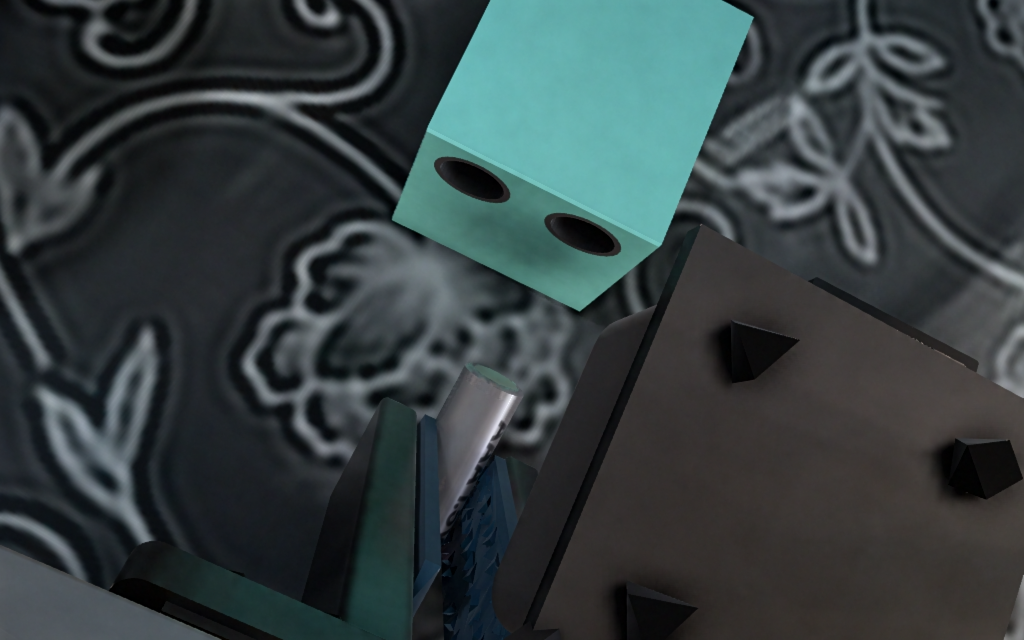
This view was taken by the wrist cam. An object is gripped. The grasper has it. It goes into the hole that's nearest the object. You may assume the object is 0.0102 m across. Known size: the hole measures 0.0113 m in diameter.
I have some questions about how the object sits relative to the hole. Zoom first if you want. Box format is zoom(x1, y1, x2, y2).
zoom(230, 50, 660, 480)
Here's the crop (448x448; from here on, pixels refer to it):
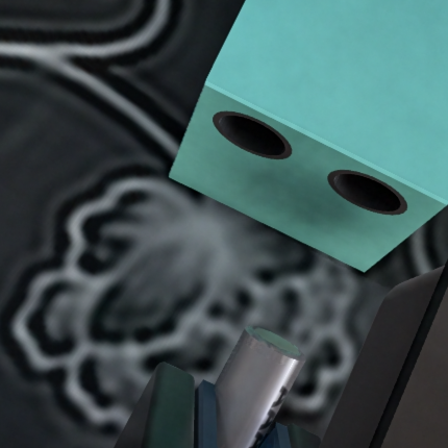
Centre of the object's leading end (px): [277, 339]
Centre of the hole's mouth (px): [367, 192]
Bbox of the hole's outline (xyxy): [334, 173, 400, 211]
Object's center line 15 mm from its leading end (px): [231, 426]
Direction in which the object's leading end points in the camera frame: [0.47, -0.87, -0.13]
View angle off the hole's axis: 67°
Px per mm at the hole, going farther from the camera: 2.4
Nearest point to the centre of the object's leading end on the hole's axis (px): [298, 353]

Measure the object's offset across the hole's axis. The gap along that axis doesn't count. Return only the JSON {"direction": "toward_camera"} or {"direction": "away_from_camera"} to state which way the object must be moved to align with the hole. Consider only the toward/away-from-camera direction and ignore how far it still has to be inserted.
{"direction": "away_from_camera"}

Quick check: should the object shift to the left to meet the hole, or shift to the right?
It should shift to the right.

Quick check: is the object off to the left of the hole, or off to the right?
It's off to the left.

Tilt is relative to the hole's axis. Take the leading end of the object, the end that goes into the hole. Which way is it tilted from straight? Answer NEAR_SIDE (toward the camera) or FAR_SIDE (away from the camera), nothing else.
NEAR_SIDE

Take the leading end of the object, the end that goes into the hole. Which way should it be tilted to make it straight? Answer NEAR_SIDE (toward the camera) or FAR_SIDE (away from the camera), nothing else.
FAR_SIDE
